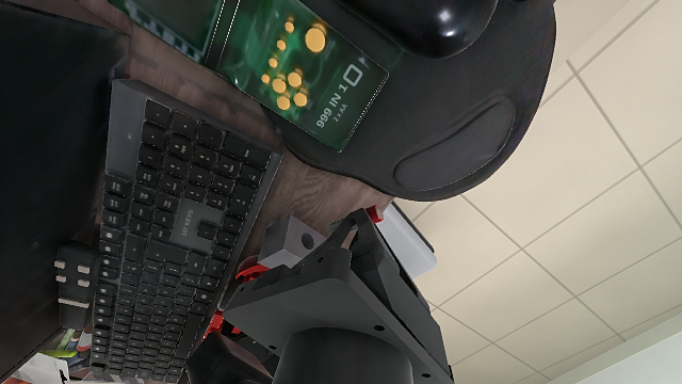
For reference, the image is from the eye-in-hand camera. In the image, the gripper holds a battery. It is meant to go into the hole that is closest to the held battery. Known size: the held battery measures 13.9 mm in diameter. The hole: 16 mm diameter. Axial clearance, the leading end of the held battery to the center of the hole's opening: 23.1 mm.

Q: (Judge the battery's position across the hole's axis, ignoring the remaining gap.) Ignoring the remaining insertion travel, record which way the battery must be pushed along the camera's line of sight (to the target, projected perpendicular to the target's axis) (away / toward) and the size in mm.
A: Toward, 8 mm

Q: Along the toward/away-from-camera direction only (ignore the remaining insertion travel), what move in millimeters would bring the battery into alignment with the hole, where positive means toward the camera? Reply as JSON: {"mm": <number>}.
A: {"mm": 8}

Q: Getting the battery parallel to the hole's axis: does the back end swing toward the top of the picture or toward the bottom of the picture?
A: up

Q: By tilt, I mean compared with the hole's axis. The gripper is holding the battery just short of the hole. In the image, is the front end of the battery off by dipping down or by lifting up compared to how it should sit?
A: up
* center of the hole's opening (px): (307, 241)
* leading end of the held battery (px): (331, 230)
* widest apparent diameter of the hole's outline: 18 px
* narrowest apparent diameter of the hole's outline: 11 px
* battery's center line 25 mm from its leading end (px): (354, 221)
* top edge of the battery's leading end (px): (328, 223)
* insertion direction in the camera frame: [-0.77, 0.46, 0.44]
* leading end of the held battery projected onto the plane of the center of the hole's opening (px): (313, 239)
